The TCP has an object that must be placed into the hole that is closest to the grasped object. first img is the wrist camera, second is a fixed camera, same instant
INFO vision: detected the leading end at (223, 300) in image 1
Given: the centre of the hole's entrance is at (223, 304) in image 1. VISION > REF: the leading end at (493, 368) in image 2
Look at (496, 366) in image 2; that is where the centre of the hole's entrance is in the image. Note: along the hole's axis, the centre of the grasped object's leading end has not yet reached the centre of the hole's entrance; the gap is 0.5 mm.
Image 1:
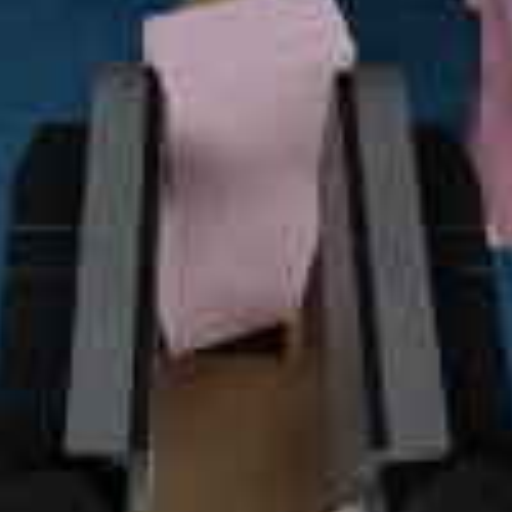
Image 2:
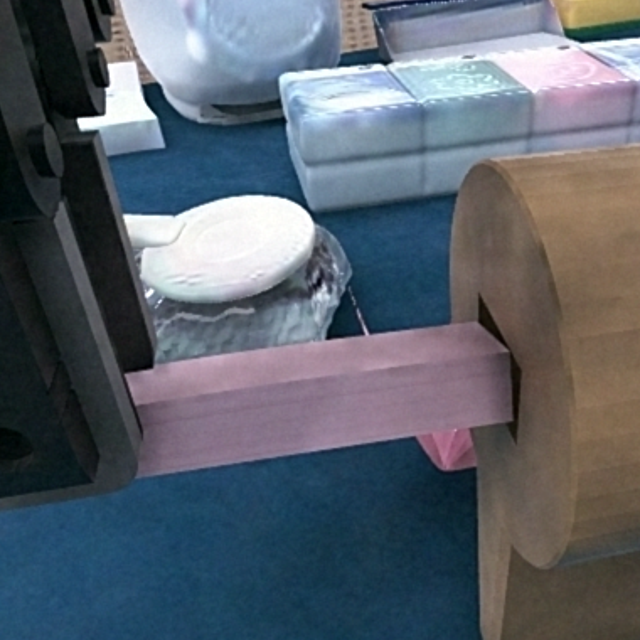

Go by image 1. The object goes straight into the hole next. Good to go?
Not yet. Turn the object 19° clockwise, as seen from its tail end. Then slide it straight in.
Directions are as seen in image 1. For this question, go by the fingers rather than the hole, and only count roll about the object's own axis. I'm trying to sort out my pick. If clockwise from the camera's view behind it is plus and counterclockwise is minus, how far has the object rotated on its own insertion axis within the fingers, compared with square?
-17°
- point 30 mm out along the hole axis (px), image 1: (230, 222)
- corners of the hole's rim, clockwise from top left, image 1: (149, 253), (299, 257), (300, 356), (142, 353)
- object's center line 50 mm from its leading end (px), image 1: (240, 153)
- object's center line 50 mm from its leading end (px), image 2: (165, 413)
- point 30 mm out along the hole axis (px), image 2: (306, 395)
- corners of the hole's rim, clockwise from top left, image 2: (478, 291), (521, 370), (516, 446), (477, 362)
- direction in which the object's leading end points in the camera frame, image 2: [0.98, -0.13, 0.17]
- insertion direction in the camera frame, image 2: [0.97, -0.15, 0.17]
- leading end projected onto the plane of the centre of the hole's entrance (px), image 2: (496, 367)
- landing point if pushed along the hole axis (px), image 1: (223, 302)
